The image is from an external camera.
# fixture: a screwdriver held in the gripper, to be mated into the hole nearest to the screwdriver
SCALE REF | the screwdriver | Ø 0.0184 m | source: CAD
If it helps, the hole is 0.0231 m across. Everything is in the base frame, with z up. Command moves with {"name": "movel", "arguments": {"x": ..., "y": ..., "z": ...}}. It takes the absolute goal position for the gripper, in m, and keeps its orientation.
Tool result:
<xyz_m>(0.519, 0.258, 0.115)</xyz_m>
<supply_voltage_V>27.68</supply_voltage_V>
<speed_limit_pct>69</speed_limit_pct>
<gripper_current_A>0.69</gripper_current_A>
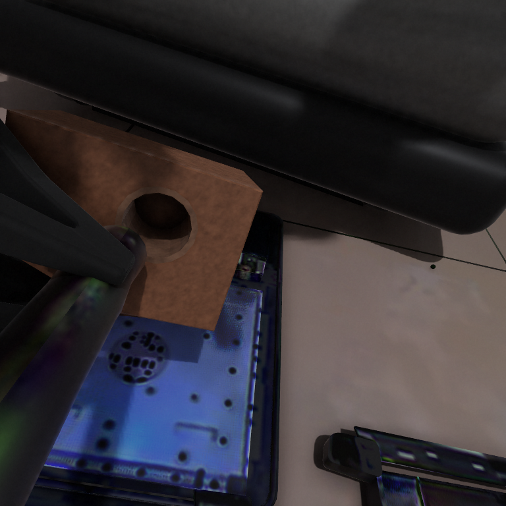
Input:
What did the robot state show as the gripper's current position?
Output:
(0.519, 0.258, 0.115)
